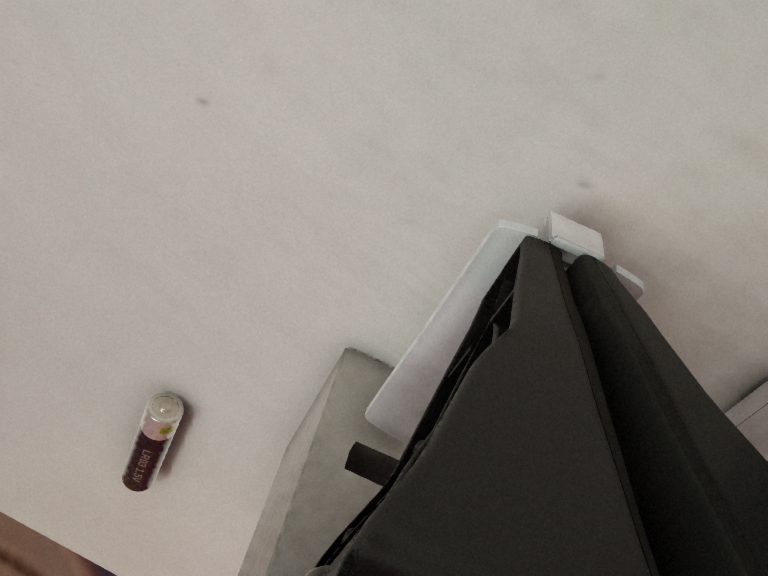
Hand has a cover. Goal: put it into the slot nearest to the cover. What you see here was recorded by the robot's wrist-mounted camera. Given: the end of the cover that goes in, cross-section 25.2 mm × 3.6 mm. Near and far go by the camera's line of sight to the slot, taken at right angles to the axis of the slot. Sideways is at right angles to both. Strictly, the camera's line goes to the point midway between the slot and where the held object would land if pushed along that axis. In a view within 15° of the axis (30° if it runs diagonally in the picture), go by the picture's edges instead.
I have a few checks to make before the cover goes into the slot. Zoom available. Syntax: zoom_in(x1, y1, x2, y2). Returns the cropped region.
zoom_in(190, 100, 610, 520)
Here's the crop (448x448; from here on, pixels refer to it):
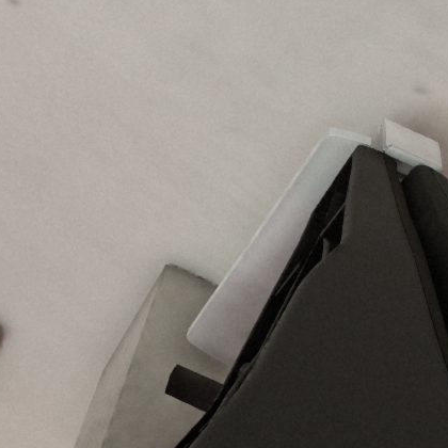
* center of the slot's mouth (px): [233, 406]
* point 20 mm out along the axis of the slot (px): [276, 357]
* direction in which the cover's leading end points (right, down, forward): [-0.36, 0.61, 0.71]

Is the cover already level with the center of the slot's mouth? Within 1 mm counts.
no
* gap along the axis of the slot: 14 mm
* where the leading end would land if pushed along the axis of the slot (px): [213, 397]
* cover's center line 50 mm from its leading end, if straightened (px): [374, 201]

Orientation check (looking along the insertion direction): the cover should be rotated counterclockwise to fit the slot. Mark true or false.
False

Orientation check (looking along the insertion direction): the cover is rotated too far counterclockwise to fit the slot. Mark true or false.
True

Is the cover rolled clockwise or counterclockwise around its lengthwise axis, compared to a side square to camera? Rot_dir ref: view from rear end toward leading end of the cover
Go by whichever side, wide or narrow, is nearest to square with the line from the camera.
counterclockwise

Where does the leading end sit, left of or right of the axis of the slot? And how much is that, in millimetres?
left, 4 mm

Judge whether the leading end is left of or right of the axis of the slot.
left

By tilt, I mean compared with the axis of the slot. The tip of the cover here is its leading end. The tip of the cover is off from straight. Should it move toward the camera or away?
toward
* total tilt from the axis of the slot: 2.9 deg
